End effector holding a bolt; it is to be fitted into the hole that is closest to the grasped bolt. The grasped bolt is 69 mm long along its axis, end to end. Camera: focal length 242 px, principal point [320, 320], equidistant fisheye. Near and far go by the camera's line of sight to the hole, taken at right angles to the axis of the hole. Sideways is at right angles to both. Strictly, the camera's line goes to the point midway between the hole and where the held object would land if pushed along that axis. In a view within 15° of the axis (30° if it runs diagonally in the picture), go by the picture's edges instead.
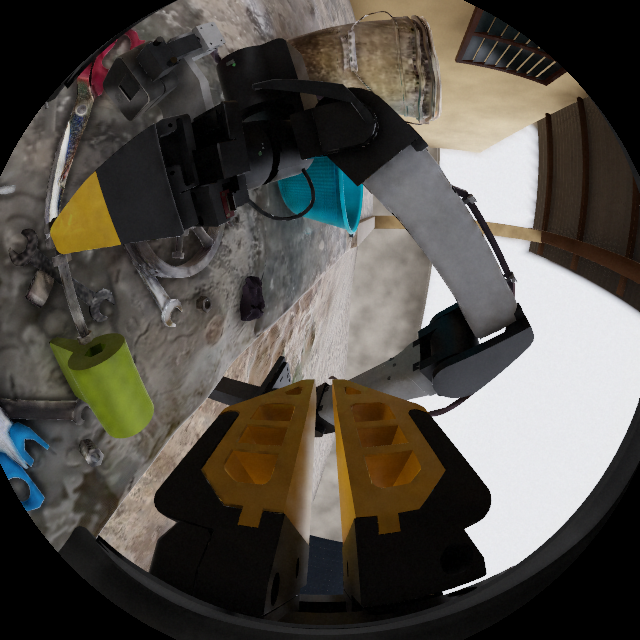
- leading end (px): [86, 340]
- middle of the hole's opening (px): [95, 349]
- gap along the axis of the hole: 6.1 mm
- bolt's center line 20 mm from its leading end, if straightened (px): [75, 307]
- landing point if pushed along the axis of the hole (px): [90, 350]
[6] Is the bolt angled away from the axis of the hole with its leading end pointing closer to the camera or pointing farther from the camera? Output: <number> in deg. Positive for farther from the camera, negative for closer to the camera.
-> 0.0
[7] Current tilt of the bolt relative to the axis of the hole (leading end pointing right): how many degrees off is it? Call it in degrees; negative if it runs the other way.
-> +1.3
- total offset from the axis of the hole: 4.4 mm
